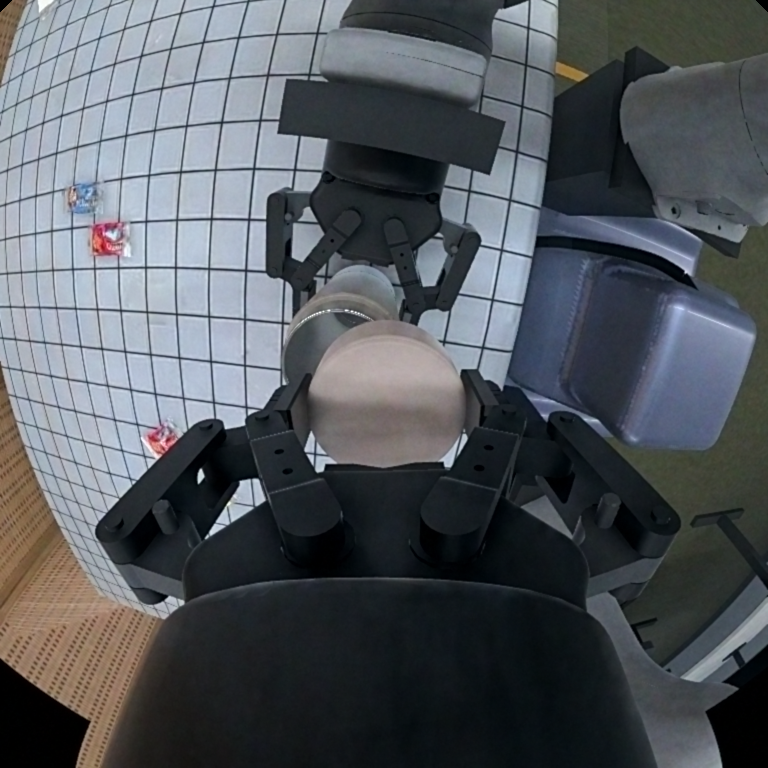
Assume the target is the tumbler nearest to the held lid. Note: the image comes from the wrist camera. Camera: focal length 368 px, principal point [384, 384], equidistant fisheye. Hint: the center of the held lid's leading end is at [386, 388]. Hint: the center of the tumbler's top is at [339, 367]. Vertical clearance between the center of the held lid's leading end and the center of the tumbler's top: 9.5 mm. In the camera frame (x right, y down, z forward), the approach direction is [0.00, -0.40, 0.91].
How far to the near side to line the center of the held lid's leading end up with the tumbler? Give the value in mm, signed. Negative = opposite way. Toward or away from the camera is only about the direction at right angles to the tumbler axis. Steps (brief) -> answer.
Leading end at [386, 388], tumbler at [339, 367]
Gap along the axis ≈ 9.5 mm
Pushed straight on, it lands at [386, 380]
Its miss has a component of 6.9 px to the far side
Scale that way ≈ 1.97 px/mm
Offset = 6.9 / 1.97 = 3.5 mm
So: 3.5
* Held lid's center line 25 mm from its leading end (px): [386, 415]
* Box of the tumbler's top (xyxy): [280, 308, 399, 420]
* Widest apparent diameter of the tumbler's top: 119 px
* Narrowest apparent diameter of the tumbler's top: 111 px
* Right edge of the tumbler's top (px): [399, 375]
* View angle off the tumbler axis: 22 deg
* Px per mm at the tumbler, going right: 2.1
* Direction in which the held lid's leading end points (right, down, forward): [0.00, -0.40, 0.92]
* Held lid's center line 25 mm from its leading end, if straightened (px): [387, 415]
